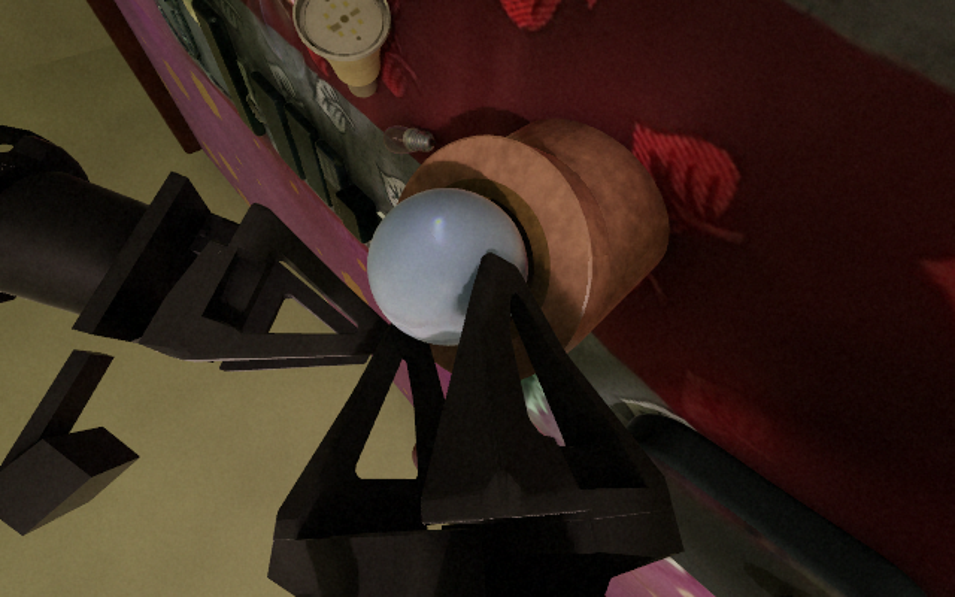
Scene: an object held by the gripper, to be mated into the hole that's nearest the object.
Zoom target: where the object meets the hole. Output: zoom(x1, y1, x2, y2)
zoom(350, 160, 610, 420)
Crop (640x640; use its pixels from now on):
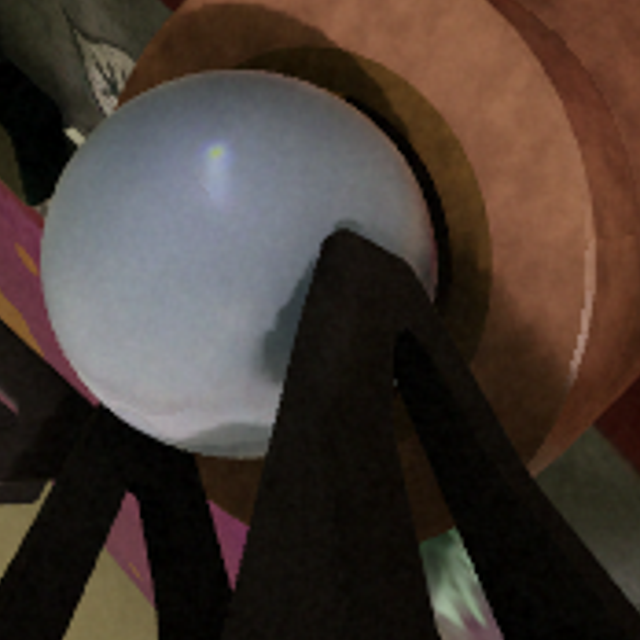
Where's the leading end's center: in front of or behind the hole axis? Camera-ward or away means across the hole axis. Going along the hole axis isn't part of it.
In front
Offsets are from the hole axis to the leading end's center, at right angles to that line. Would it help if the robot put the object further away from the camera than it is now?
Yes
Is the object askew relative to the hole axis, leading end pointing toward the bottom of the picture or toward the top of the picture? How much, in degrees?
1 degree up
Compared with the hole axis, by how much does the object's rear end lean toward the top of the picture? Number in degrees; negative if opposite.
-1
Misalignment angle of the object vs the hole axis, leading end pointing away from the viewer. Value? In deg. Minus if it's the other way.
0
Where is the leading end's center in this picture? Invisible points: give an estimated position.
(287, 259)
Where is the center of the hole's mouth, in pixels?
(296, 260)
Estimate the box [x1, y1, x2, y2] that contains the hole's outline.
[170, 87, 450, 426]
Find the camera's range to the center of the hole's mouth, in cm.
17.1 cm
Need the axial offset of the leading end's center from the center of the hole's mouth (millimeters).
10.0
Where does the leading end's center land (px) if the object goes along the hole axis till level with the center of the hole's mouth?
(321, 256)
